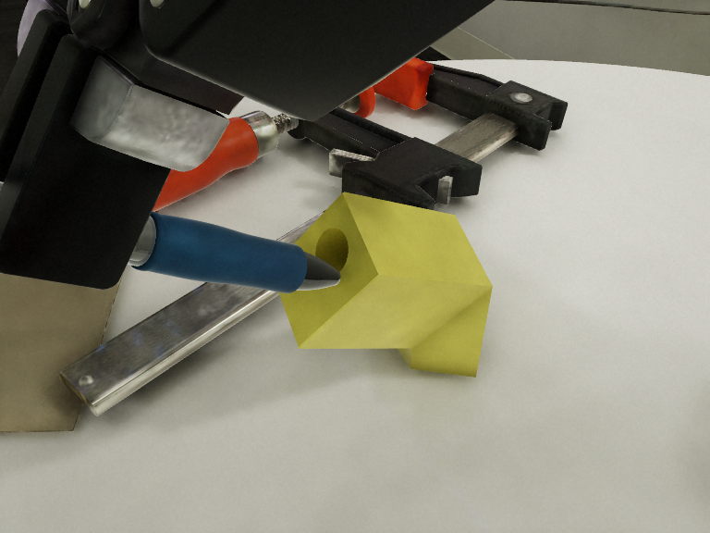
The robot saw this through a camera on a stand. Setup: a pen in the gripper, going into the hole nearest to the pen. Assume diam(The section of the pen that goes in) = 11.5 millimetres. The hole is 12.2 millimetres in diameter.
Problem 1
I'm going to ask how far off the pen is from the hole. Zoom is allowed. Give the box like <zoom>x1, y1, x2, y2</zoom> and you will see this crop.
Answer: <zoom>210, 170, 410, 370</zoom>
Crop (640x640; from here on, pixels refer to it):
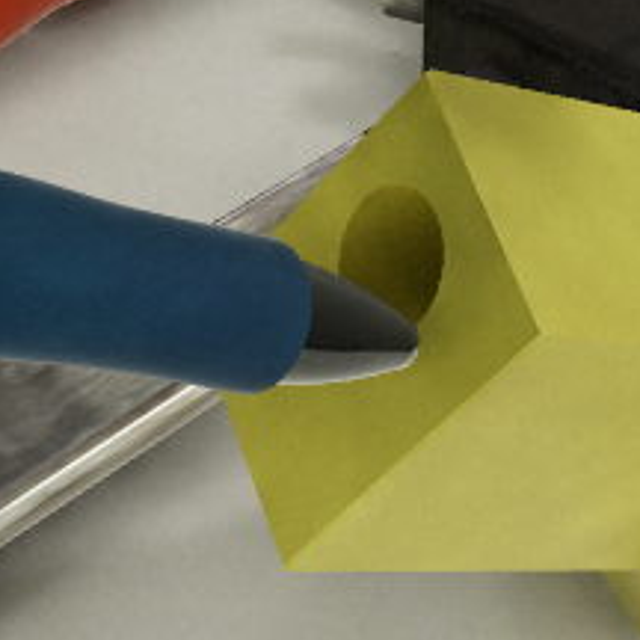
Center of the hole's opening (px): (389, 260)
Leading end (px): (402, 343)
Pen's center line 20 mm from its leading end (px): (210, 306)
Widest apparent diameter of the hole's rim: 155 px
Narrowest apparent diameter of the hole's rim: 103 px
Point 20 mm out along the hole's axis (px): (184, 235)

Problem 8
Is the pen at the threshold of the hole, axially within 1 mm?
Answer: Yes
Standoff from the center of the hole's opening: 0.9 mm
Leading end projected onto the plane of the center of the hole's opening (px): (410, 344)

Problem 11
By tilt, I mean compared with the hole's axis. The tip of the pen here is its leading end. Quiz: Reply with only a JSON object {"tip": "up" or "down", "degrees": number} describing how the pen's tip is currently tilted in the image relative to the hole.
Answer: {"tip": "down", "degrees": 4}

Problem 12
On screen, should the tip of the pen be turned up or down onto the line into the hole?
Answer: up

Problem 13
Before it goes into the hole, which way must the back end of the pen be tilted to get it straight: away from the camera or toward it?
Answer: The back end must be tilted 4° away from the camera.

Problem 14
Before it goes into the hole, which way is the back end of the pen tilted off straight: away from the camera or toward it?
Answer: The back end is tilted 4° toward the camera.

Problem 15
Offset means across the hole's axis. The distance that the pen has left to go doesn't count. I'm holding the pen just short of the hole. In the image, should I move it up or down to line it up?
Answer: up

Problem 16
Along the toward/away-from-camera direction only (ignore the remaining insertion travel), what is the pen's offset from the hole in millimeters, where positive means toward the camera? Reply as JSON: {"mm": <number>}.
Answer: {"mm": 3.4}
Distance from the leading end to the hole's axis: 7.2 mm
